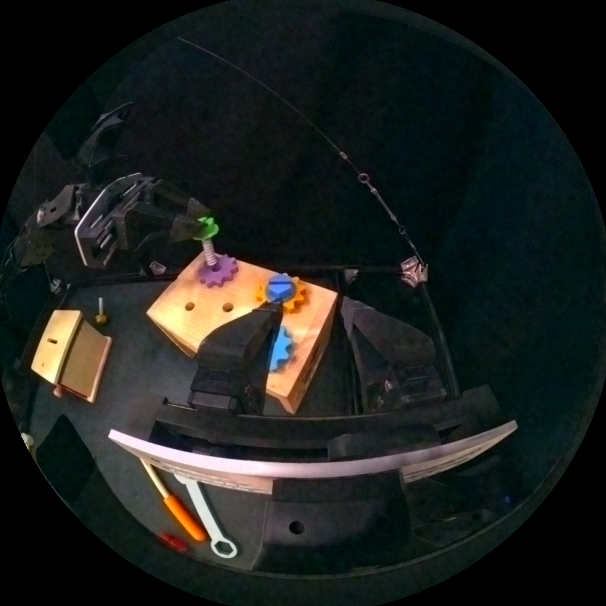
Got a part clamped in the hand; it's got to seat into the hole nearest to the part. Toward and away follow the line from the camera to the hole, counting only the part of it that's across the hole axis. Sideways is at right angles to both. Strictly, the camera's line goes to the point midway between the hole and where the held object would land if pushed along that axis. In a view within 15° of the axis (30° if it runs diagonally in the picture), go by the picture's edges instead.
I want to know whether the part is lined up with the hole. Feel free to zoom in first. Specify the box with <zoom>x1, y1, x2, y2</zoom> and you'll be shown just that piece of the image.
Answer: <zoom>160, 190, 260, 290</zoom>
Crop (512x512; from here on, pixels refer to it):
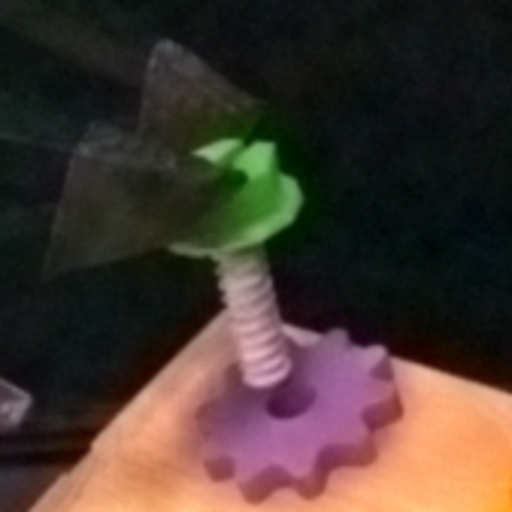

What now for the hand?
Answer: Tilt the part's rear end 6° left, pivoting on its leading end. Shift the part 4 mm right and 5 mm closer to the camera. Then guide it straight in.
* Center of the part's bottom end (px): [266, 378]
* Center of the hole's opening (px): [291, 399]
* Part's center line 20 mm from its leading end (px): [249, 312]
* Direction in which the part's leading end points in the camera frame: [-0.07, 0.66, 0.75]

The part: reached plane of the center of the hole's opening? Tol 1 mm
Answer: No
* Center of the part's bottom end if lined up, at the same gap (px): [285, 384]
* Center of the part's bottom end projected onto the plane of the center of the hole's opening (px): [272, 393]
